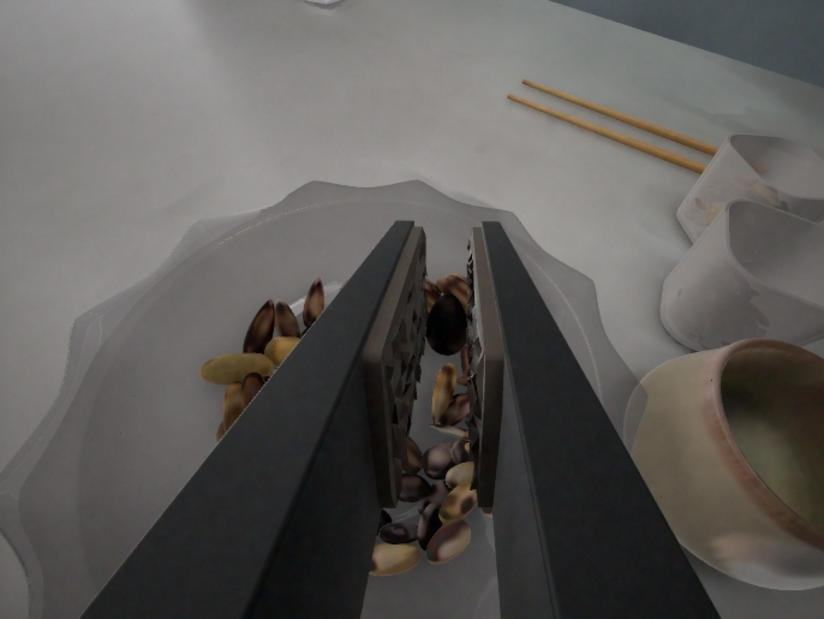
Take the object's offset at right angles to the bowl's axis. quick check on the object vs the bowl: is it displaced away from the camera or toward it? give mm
toward the camera, 7.3 mm
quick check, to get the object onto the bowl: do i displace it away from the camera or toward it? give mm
away from the camera, 7.3 mm
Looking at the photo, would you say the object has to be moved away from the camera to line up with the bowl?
Yes
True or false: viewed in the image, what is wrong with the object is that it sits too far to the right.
True
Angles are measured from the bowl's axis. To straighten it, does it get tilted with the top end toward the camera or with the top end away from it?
Top away
